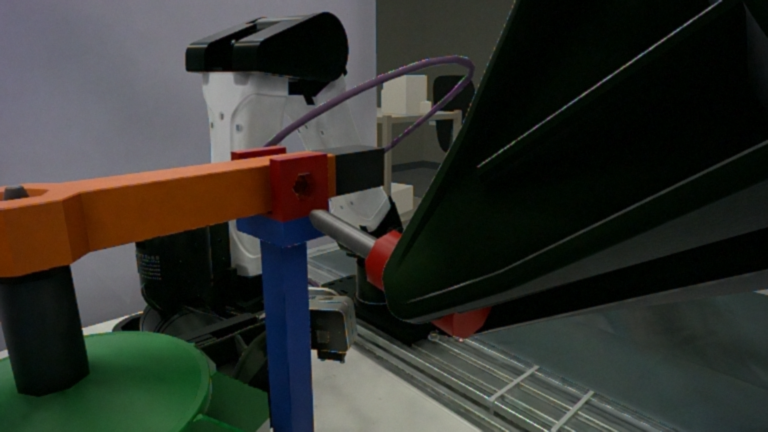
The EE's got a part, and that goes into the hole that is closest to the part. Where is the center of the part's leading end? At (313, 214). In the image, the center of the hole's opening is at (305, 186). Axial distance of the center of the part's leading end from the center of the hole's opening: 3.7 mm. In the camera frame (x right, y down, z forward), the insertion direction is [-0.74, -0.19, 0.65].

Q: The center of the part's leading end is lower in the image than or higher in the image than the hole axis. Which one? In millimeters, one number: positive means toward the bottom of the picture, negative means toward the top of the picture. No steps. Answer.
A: 7.4
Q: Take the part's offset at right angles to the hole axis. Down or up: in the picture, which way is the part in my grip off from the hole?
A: down
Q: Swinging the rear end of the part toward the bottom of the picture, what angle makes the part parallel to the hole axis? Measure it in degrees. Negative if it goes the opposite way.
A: -9
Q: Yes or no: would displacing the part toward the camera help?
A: Yes
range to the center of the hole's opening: 14.8 cm
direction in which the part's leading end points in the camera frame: [-0.67, -0.34, 0.66]
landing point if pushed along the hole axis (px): (305, 212)
